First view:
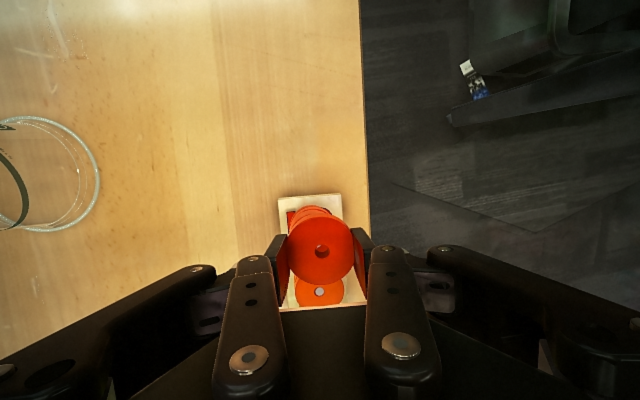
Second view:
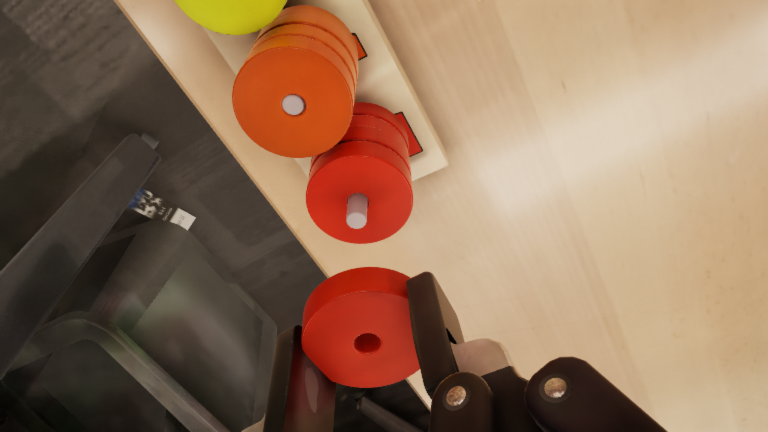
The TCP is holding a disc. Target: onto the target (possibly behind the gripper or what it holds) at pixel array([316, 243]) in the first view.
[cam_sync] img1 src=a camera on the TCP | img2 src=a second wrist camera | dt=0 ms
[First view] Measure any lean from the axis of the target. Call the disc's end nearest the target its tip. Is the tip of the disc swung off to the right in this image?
Yes.
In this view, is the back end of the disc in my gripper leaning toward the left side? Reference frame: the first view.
Yes
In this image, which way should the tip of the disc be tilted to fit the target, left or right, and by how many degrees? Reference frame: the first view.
Left, 5 degrees
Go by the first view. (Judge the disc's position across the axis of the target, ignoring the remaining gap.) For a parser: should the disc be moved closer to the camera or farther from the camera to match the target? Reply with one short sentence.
It should be moved farther from the camera.
